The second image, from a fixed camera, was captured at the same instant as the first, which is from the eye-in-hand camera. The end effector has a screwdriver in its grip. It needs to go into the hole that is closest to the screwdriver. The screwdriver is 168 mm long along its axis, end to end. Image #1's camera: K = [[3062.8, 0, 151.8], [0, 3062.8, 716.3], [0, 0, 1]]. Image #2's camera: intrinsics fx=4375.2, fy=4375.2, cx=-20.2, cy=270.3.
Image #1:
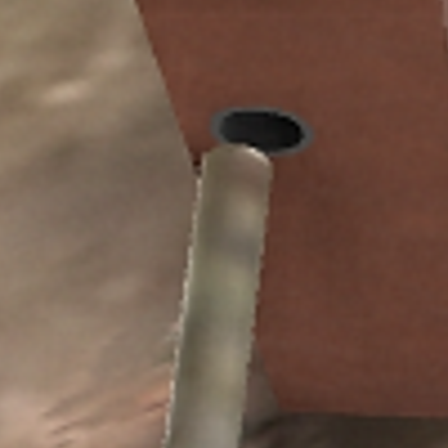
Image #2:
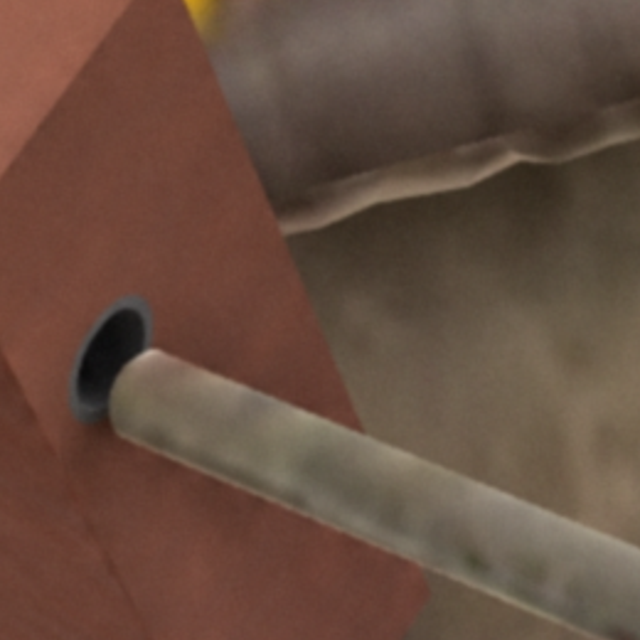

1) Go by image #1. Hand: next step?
Move the screwdriver 1.5 mm to the right. Then push it straight in.
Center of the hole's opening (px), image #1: (261, 131)
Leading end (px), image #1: (238, 157)
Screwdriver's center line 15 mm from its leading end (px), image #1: (212, 327)
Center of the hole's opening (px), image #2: (111, 359)
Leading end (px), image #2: (130, 389)
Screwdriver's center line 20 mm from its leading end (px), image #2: (405, 512)
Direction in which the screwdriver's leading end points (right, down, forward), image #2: [-0.77, -0.34, 0.55]
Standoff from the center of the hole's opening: 2.6 mm
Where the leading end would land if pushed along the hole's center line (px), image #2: (95, 374)
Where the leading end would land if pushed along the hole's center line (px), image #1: (242, 127)

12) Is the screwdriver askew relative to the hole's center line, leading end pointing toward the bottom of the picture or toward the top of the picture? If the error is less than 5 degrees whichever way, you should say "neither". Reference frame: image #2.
neither
